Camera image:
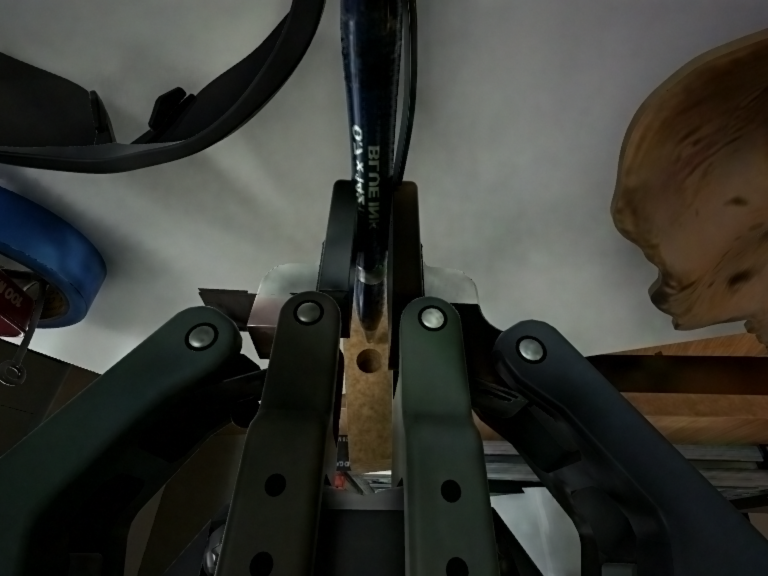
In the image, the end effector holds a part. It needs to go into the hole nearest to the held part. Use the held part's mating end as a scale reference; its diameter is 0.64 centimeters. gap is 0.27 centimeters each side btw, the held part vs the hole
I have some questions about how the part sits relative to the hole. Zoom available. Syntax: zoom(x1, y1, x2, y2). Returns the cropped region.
zoom(310, 320, 410, 420)
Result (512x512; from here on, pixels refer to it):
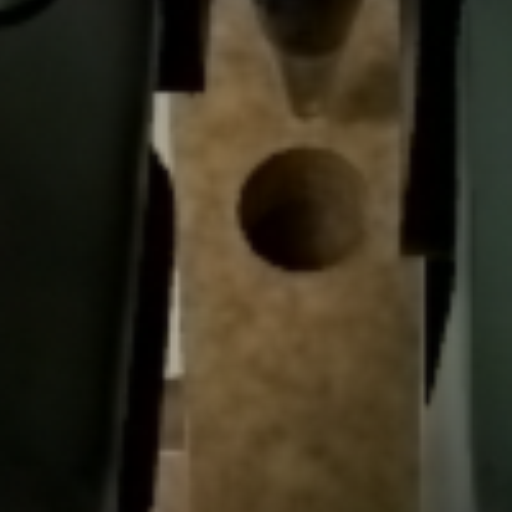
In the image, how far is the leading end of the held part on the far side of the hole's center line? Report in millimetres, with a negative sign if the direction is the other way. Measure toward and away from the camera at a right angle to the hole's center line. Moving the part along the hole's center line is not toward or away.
+7.1
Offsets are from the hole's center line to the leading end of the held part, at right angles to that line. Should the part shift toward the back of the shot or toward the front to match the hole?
Toward the front
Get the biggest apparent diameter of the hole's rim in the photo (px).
136
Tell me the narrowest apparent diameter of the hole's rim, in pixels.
125
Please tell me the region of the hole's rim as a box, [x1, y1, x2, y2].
[237, 146, 372, 272]
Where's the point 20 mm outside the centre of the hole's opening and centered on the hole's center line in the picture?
[301, 103]
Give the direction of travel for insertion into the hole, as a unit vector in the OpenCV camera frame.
[-0.02, 0.57, 0.82]
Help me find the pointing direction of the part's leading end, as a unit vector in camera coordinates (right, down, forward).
[-0.03, 0.56, 0.82]
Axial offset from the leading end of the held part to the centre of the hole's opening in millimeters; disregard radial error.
5.0 mm
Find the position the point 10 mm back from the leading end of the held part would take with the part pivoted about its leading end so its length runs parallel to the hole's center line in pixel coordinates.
[304, 53]
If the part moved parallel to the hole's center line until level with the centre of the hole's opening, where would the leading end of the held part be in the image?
[307, 133]
